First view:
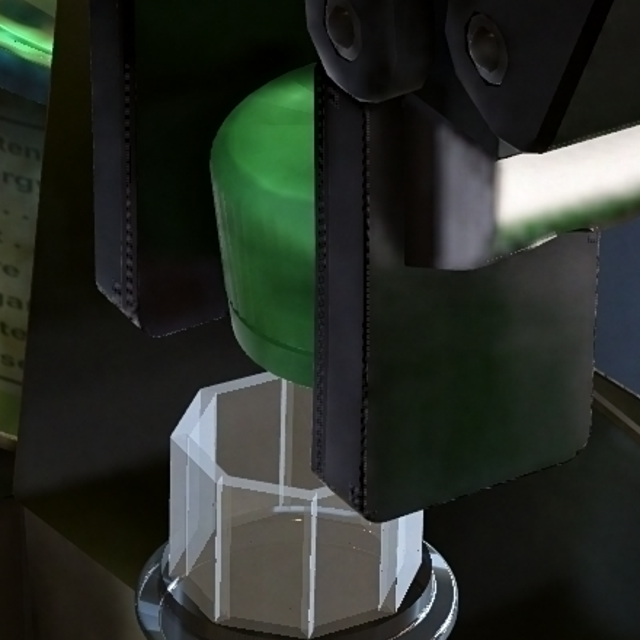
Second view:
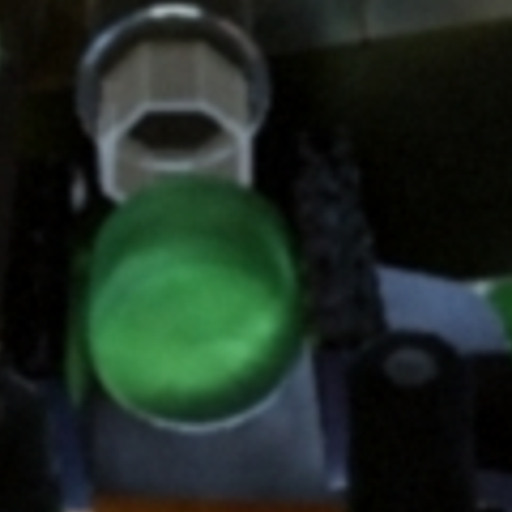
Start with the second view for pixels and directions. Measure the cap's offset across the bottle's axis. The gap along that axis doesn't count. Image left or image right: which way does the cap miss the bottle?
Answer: Image right

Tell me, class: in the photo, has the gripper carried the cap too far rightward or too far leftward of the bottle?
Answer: It has carried it too far rightward.

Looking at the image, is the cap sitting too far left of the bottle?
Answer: No

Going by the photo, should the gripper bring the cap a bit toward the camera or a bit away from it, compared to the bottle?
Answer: A bit toward the camera, 9 mm.

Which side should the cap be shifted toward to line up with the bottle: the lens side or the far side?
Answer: the lens side

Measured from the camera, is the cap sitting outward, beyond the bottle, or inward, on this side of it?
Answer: Outward

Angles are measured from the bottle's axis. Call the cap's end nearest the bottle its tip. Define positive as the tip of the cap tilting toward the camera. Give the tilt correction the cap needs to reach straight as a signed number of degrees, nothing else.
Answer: 9

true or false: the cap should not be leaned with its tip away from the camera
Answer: true
